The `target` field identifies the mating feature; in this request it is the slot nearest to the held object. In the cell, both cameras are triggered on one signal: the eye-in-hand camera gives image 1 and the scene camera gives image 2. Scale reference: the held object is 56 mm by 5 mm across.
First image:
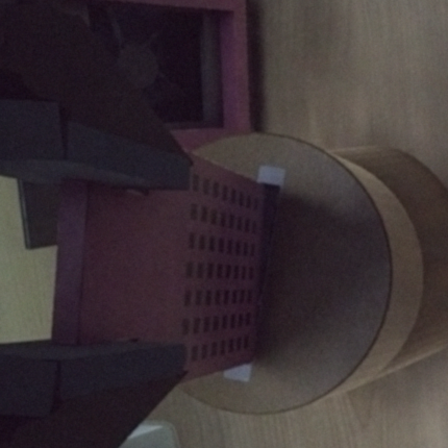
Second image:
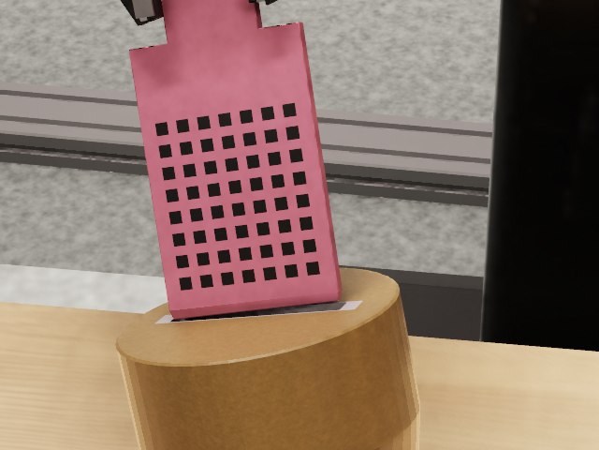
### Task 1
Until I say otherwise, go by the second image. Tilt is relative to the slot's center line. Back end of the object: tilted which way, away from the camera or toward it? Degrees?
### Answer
Away from the camera, 9°
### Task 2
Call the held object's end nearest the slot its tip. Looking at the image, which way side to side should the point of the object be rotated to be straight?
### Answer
Right
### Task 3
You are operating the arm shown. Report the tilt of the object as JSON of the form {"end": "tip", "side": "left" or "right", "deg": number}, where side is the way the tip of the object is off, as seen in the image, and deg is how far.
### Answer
{"end": "tip", "side": "left", "deg": 3}
